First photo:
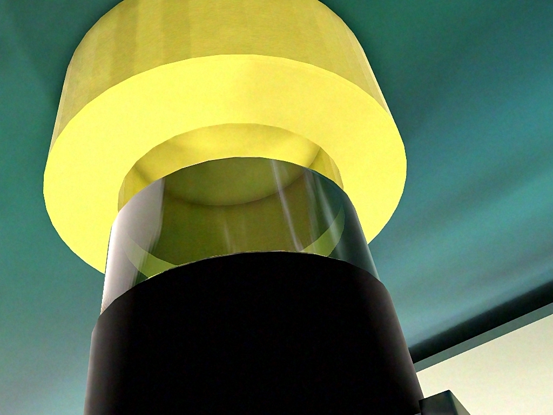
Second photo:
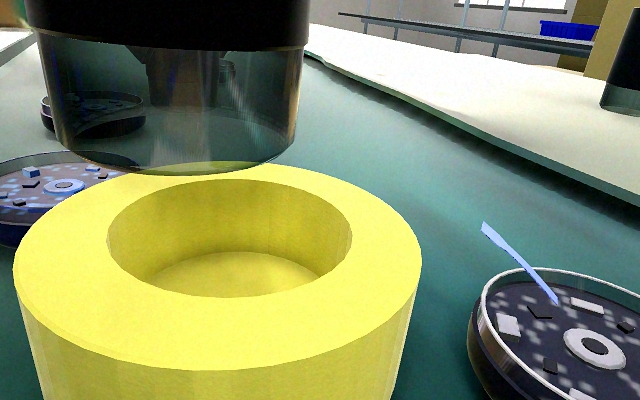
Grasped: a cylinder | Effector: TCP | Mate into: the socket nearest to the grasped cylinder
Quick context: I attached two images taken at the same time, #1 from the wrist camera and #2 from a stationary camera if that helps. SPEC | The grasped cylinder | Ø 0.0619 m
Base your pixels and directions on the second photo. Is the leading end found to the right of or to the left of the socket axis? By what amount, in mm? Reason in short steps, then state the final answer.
Leading end at (185, 138), socket at (236, 223)
Gap along the axis ≈ 21.9 mm
Pushed straight in, it lands at (189, 211)
Its miss has a component of 47.0 px left
Scale that way ≈ 3.62 px/mm
Offset = 47.0 / 3.62 = 13.0 mm
So: left, 13.0 mm
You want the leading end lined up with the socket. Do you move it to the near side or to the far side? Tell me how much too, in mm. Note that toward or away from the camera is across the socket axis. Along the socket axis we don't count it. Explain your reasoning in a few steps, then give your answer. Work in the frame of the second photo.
The second photo: leading end at (185, 138), socket at (236, 223)
The first photo: leading end at (236, 237), socket at (233, 209)
Let g be the gap along the axis, d the offset away from the second photo's camera, and s the offset to the right in the second photo
s ≈ -13.0 mm
In the second photo it looks 22.8 mm out along the axis: 0.88 g + 0.48 d + 0.03 s = 22.8
In the first photo it looks -0.2 mm across the axis (right is positive): 0.84 d + 0.54 s = -0.2
Solving: g = 21.9 mm, d = 8.1 mm
So: near side, 8.1 mm
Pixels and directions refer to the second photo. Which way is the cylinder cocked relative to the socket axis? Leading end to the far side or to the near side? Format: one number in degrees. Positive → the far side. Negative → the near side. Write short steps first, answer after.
If it were straight, the cylinder would be seen about 73° from end-on
It's seen about 73° from end-on
Its back end leans 73 - 73 = 0°
So: 0
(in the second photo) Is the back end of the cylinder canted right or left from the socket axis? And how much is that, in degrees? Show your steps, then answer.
Leading end at (185, 138)
30 mm back along its center line: (180, 17)
If it were straight, that would be at (180, 17)
The difference has a component of 0.6 px left
At about 4.41 px/mm, that's 0.6 / 4.41 = 0.1 mm
Its back end leans asin(0.1 / 30) = 0° that way
So: 0°
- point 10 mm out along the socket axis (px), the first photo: (236, 236)
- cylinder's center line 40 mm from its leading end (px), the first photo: (254, 401)
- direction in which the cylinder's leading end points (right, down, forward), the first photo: [-0.14, -0.75, 0.64]
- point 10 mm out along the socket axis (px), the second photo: (236, 191)
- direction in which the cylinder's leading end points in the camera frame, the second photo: [-0.09, 0.91, 0.41]
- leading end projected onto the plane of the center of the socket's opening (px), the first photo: (229, 173)
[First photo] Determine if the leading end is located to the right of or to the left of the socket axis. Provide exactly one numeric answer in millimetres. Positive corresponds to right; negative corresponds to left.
-0.2
